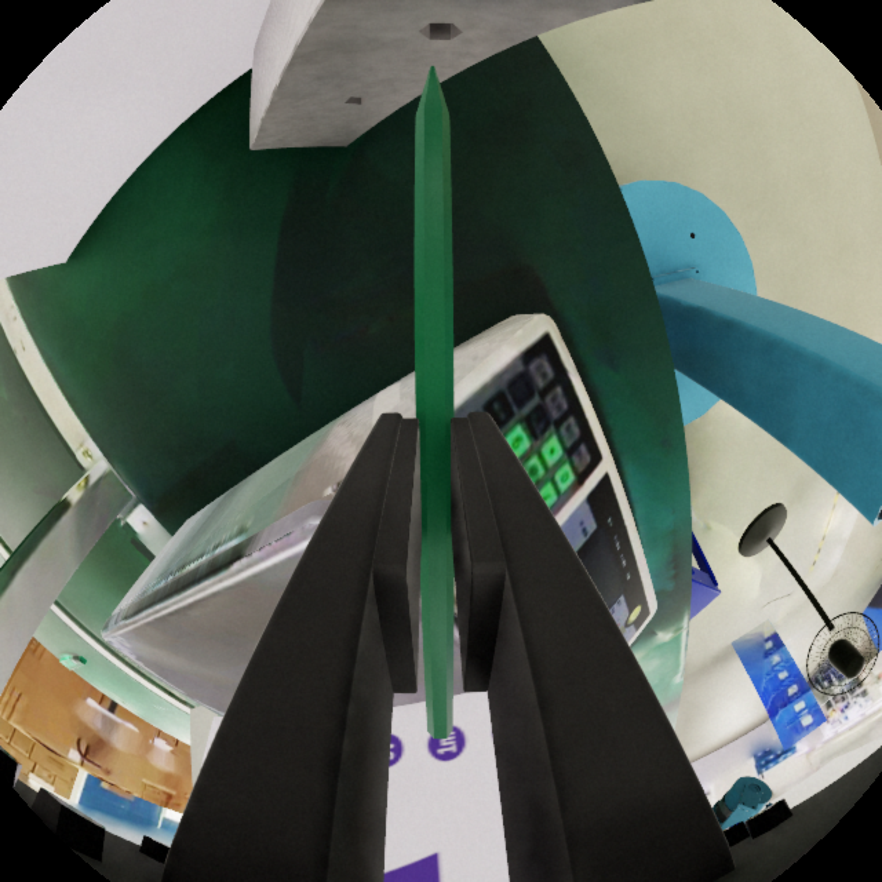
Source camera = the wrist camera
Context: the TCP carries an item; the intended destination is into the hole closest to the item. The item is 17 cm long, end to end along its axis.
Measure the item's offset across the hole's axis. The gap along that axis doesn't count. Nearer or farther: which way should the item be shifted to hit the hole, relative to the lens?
Nearer

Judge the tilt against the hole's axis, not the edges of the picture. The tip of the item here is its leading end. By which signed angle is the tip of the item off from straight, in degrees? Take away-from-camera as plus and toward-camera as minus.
+19°

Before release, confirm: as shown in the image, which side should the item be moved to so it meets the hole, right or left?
Right

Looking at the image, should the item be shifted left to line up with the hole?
No

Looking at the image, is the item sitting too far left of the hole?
Yes
